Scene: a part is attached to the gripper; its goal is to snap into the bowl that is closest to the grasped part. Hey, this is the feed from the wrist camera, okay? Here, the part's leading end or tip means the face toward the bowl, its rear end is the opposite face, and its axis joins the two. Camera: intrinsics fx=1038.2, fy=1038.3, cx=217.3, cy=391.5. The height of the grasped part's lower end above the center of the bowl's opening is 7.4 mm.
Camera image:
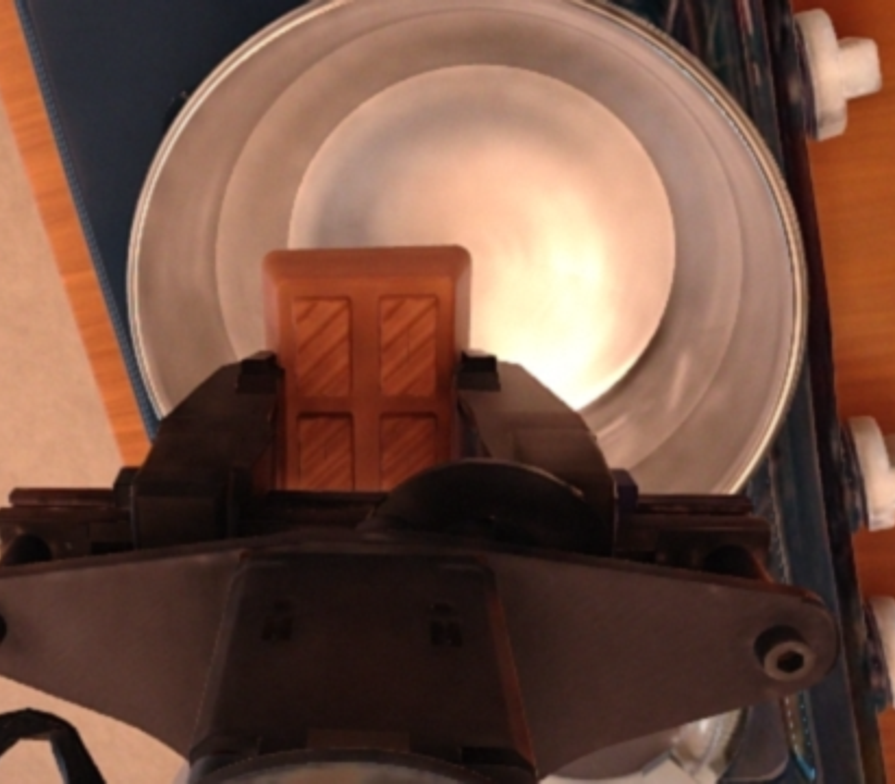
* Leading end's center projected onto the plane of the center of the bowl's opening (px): (376, 414)
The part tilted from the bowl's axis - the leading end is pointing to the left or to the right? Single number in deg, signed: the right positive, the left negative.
-13.4
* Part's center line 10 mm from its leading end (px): (366, 454)
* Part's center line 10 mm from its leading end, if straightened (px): (353, 451)
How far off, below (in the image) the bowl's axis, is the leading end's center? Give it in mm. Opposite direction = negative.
18.0
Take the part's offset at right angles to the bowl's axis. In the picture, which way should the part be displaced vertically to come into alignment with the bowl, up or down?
Up
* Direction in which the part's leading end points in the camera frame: [0.13, -0.40, 0.90]
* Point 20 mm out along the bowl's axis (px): (405, 364)
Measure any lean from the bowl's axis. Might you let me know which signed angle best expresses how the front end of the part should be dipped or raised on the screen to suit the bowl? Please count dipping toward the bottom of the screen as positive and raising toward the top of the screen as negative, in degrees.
+2.2°
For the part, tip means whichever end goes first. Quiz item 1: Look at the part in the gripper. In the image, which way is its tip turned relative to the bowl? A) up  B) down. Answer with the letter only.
A
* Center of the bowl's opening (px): (428, 327)
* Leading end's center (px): (367, 429)
